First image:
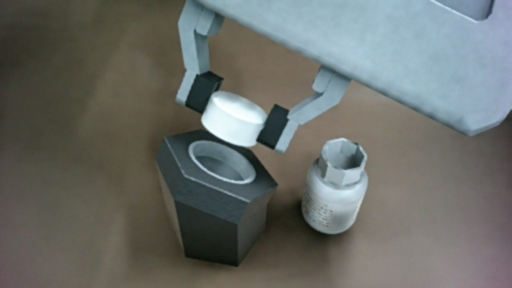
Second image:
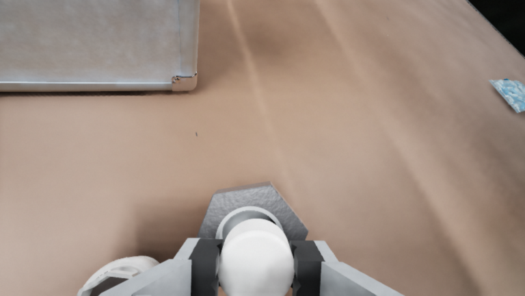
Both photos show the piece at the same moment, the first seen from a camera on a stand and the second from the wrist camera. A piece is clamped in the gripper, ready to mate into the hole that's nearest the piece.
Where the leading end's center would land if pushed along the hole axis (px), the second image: x=256, y=233
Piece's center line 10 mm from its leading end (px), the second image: x=256, y=264
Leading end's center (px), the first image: x=229, y=130
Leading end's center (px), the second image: x=256, y=251
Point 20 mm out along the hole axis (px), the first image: x=238, y=128
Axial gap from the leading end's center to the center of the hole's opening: 19 mm
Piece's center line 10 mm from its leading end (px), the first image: x=237, y=112
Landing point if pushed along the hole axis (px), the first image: x=214, y=160
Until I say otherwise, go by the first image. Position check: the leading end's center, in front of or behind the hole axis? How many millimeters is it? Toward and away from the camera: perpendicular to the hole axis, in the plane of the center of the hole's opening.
In front, 4 mm
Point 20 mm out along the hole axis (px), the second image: x=248, y=262
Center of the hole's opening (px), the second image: x=250, y=241
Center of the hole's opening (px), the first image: x=222, y=160
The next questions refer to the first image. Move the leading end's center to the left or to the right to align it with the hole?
Right
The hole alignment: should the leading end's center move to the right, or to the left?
Right
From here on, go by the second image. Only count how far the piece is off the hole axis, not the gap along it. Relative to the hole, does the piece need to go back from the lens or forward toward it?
Back from the lens, 4 mm.
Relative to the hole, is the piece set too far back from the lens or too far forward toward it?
Too far forward toward the lens, 4 mm.
